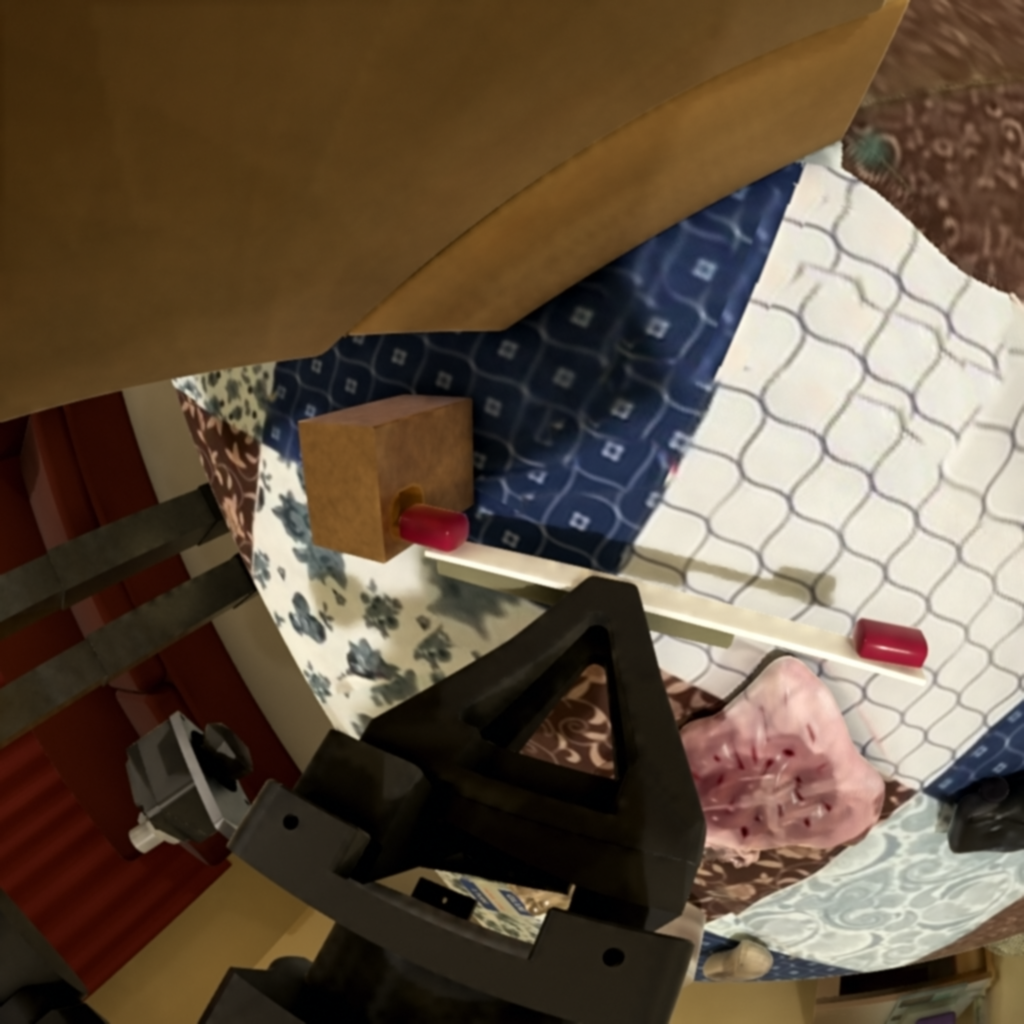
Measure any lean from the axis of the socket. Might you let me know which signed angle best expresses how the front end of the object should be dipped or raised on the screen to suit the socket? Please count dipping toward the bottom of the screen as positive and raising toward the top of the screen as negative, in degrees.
+3°
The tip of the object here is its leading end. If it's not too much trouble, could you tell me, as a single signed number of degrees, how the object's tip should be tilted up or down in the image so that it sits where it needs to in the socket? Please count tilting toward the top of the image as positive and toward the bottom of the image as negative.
-3°
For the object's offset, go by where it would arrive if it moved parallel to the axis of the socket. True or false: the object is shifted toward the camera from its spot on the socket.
True
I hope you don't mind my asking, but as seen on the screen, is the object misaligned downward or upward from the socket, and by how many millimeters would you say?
Downward, 2.8 mm
